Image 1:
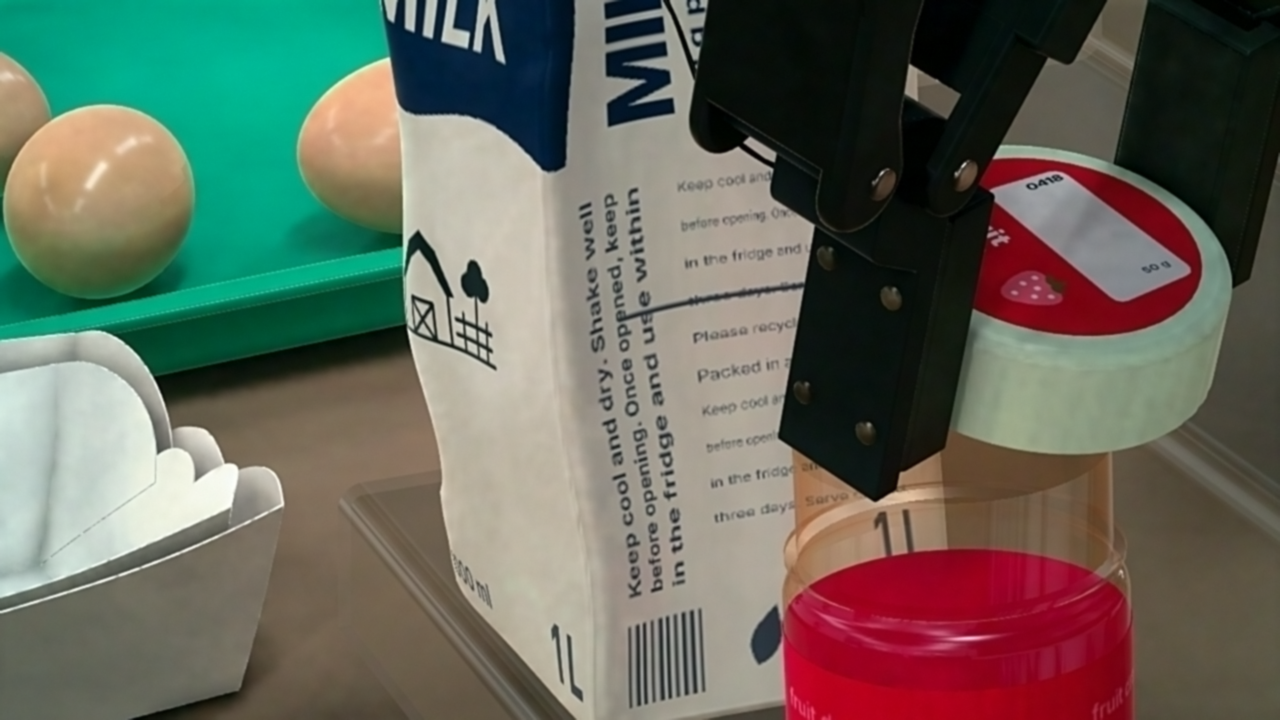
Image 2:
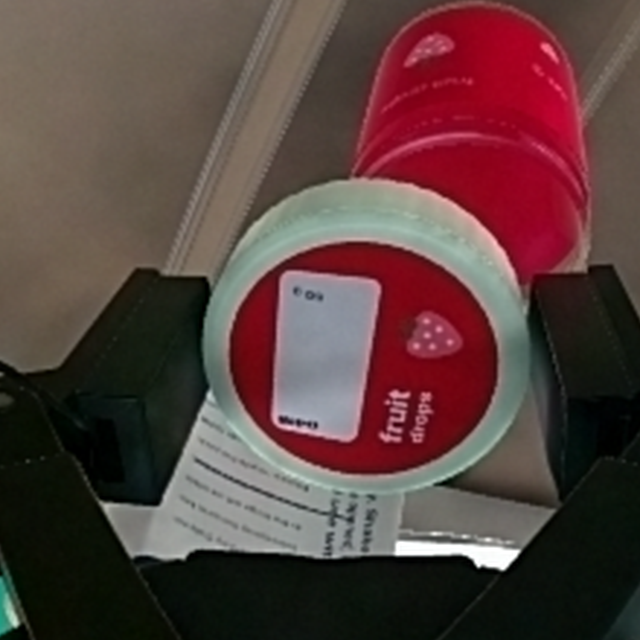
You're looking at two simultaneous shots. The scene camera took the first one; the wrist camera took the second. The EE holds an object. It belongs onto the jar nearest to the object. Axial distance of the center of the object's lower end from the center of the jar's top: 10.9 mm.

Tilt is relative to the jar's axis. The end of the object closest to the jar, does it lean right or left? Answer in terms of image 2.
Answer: It leans left.
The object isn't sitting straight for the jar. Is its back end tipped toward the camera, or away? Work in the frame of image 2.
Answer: Toward
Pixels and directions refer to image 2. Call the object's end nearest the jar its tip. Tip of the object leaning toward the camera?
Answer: No
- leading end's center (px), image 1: (1030,341)
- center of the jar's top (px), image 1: (951,440)
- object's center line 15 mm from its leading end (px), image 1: (1047,260)
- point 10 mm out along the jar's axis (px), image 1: (948,377)
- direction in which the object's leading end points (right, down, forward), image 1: [-0.13, 0.80, 0.59]
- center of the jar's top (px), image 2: (463,293)
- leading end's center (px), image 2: (370,321)
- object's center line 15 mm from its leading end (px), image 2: (365,359)
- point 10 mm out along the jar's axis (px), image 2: (461,329)
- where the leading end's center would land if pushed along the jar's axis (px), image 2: (376,282)
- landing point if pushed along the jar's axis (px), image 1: (1032,409)
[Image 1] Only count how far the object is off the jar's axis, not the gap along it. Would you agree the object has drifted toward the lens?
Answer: No
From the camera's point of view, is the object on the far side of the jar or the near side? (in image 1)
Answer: The far side
